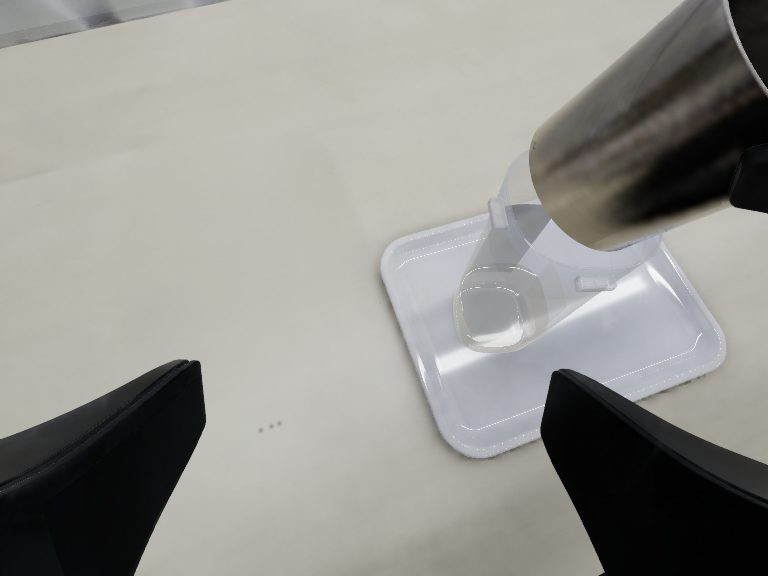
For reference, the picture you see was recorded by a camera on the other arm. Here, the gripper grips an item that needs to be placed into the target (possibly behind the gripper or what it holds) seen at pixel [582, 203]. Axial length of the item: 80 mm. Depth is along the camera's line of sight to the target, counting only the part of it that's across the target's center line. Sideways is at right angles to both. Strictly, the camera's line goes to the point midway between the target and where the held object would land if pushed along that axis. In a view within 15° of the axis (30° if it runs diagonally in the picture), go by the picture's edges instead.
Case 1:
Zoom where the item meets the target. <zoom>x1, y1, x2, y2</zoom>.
<zoom>368, 20, 768, 420</zoom>
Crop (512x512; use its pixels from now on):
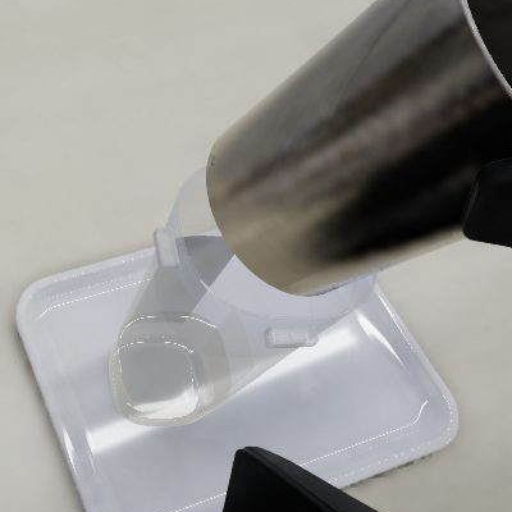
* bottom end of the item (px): (285, 205)
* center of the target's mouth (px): (274, 235)
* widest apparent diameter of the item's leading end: 192 px
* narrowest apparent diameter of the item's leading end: 129 px
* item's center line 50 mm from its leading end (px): (427, 119)
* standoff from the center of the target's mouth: 19 mm
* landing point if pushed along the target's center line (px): (261, 235)
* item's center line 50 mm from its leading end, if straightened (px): (374, 90)
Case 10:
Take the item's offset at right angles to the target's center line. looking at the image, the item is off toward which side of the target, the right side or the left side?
the left side
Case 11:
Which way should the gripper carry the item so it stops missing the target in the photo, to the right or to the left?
It should carry it to the right.
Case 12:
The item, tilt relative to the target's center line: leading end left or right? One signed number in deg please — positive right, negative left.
-19
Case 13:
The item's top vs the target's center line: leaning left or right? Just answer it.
right
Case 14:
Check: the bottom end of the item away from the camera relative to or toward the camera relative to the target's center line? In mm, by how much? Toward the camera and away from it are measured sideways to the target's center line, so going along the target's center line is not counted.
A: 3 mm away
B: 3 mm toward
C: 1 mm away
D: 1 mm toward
B
